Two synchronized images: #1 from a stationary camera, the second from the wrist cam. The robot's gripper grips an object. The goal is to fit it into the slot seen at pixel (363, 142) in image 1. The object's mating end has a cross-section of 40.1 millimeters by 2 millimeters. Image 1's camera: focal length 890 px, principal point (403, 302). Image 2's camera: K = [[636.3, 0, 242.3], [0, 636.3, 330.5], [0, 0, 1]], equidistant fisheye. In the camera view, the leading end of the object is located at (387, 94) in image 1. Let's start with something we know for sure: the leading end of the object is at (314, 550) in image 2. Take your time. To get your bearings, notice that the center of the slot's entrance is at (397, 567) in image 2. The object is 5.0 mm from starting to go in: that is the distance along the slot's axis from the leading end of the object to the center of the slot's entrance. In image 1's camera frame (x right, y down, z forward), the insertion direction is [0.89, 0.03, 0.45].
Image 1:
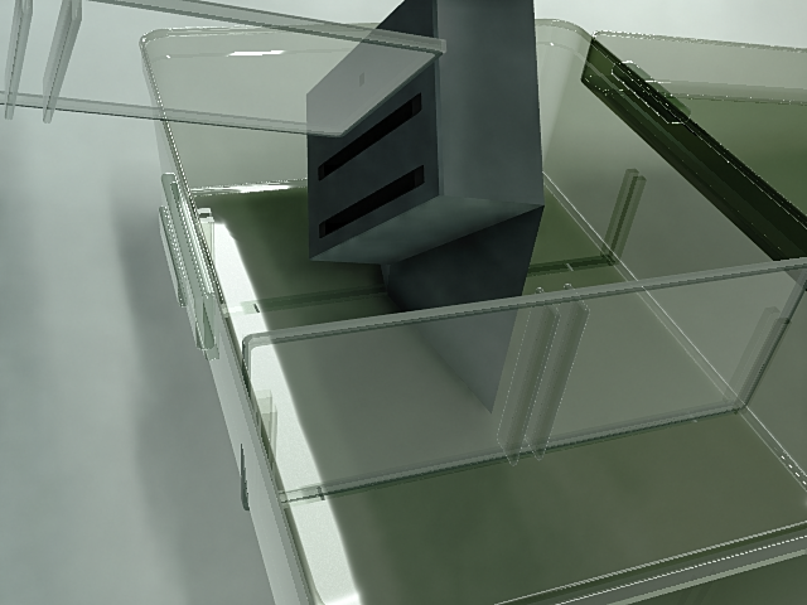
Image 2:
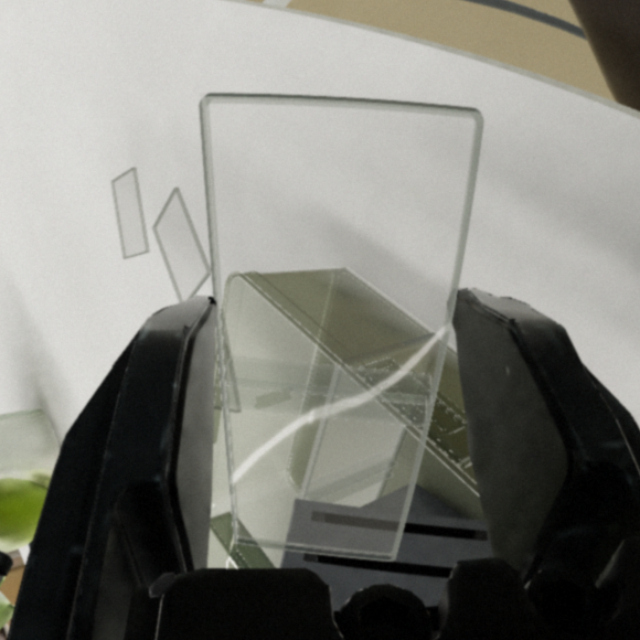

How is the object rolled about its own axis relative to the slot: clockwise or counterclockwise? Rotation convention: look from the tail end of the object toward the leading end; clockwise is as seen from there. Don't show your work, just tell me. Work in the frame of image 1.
counterclockwise
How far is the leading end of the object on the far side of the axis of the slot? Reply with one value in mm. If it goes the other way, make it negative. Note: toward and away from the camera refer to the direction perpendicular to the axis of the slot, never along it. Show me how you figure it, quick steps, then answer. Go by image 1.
Image 1: leading end at (387, 94), slot at (363, 142)
Image 2: leading end at (314, 550), slot at (397, 567)
Let g be the gap along the axis, d the offset away from image 1's camera, and s the offset downward in image 1
s ≈ -8.8 mm
In image 1 it looks -3.1 mm out along the axis: 0.92 g + 0.4 d + 0.01 s = -3.1
In image 2 it looks -20.7 mm across the axis (right is positive): 0.98 d + 0.18 s = -20.7
Solving: g = 5.2 mm, d = -19.5 mm
So: -19.5
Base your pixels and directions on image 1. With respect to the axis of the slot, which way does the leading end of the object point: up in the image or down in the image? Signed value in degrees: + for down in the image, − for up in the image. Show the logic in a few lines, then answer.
Leading end at (387, 94)
50 mm back along its center line: (72, 55)
If it were straight, that would be at (72, 47)
The difference has a component of 7.8 px down in the image
At about 7.2 px/mm, that's 7.8 / 7.2 = 1.1 mm
Its tail end leans asin(1.1 / 50) = 1° that way, so its leading end points up in the image
So: -1
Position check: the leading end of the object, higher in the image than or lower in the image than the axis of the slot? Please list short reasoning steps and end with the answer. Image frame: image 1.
Leading end at (387, 94), slot at (363, 142)
Gap along the axis ≈ 5.0 mm
Pushed straight in, it lands at (414, 98)
Its miss has a component of 49.7 px up in the image
Scale that way ≈ 5.63 px/mm
Offset = 49.7 / 5.63 = 8.8 mm
So: higher
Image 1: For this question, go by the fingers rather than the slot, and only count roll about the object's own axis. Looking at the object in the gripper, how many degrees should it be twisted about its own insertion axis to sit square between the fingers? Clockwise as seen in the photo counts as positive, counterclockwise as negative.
-9°
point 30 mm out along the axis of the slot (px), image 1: (208, 123)
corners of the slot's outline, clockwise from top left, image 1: (324, 163), (411, 99), (412, 115), (324, 176)
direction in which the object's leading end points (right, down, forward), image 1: [0.89, 0.01, 0.46]
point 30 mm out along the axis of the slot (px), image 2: (417, 499)
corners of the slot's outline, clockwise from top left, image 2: (318, 552), (475, 570), (475, 580), (316, 561)
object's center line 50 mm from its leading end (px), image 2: (325, 408)
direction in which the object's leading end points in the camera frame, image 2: [0.04, 0.79, 0.61]
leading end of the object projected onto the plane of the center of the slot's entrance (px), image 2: (313, 561)
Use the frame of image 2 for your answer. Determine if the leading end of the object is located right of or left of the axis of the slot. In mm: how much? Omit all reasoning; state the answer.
left, 21.2 mm
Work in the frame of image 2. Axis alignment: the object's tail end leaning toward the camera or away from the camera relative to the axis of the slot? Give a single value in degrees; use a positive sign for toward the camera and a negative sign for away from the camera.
-1
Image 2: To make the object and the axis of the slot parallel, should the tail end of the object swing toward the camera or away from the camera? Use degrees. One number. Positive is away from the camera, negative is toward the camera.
-1
